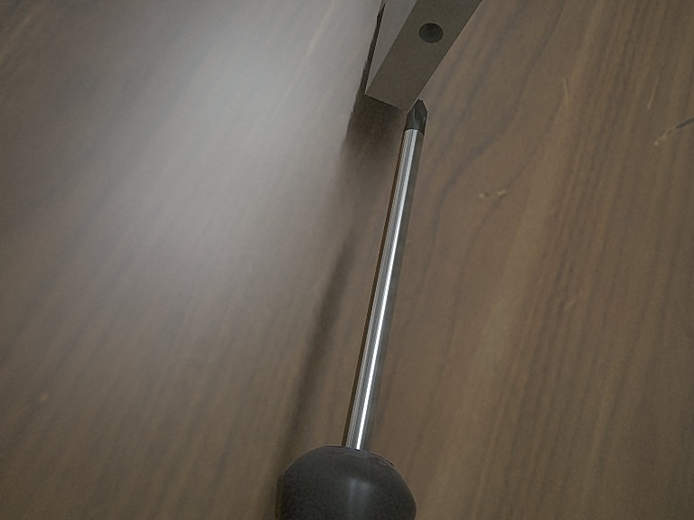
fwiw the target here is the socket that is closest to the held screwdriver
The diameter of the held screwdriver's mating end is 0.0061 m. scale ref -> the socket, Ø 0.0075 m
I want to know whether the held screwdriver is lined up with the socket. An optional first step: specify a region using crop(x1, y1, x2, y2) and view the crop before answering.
crop(330, 0, 520, 190)
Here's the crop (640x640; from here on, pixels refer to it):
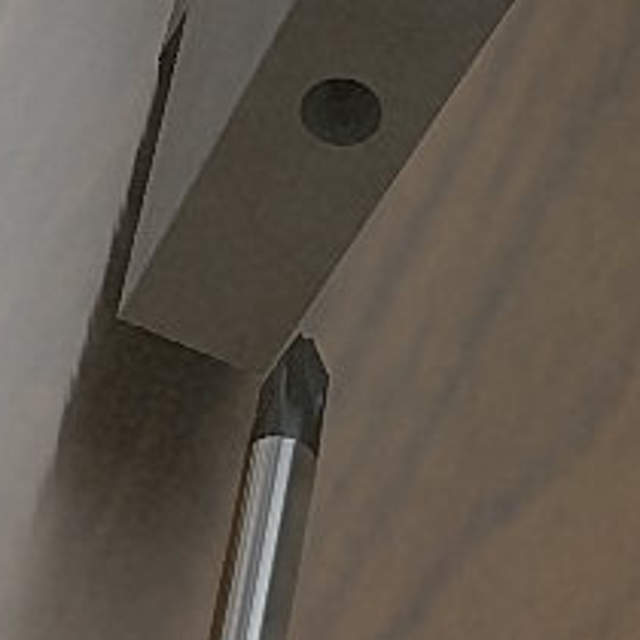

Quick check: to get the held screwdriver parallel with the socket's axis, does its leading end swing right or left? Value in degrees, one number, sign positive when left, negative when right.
1

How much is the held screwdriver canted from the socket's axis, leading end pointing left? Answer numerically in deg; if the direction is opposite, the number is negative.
-1

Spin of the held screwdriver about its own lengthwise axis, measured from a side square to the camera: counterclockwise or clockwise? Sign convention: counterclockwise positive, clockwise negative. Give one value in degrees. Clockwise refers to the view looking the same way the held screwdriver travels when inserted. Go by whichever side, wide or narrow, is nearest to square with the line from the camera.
-18

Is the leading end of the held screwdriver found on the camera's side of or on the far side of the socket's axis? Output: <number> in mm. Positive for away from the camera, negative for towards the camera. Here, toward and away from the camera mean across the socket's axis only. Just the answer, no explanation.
2.4

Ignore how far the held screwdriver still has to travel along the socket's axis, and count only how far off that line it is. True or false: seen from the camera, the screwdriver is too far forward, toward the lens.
False

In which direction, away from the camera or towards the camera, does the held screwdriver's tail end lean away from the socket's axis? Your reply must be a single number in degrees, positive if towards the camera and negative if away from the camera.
0
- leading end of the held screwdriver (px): [303, 340]
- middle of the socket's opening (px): [341, 112]
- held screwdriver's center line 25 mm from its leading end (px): [260, 565]
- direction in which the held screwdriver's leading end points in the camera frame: [0.19, -0.84, 0.51]
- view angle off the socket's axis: 39°
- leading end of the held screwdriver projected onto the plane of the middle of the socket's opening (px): [338, 134]
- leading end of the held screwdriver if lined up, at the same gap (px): [306, 320]
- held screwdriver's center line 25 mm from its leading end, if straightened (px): [264, 567]
